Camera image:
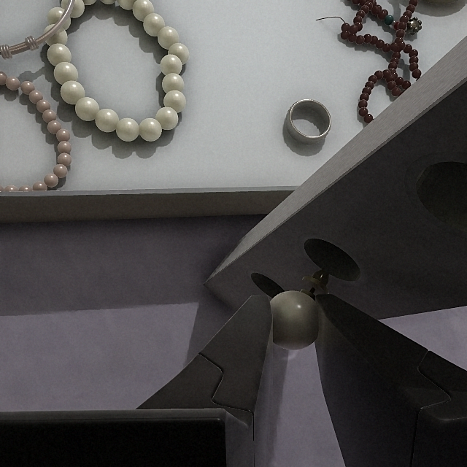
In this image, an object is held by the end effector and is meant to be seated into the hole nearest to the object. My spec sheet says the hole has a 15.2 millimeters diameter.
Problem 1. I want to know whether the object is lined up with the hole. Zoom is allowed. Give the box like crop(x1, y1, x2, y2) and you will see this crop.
crop(230, 240, 380, 390)
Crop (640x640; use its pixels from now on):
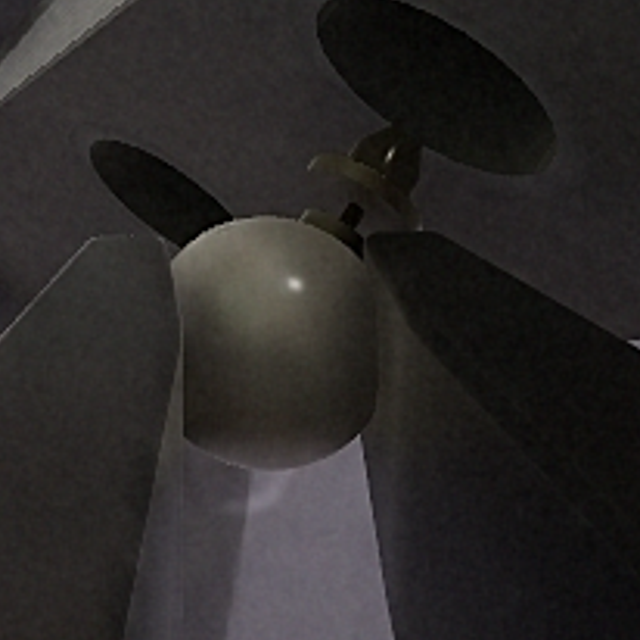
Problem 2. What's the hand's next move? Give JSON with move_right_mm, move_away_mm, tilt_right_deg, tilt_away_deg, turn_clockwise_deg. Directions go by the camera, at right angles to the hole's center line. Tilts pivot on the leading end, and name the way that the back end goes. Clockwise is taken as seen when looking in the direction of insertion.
{"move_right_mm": -0.3, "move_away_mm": 0.0, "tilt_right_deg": 0, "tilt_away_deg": 0, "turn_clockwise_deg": 0}
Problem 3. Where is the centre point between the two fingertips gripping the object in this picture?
(239, 329)
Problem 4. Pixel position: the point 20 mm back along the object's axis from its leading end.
(204, 436)
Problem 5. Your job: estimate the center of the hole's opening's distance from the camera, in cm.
11.5 cm
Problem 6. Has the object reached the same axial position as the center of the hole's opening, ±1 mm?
No
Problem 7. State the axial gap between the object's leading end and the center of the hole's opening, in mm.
3.5 mm
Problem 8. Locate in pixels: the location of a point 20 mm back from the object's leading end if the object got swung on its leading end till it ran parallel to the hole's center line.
(202, 434)
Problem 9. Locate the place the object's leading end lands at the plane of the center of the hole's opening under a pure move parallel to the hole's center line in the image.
(437, 89)
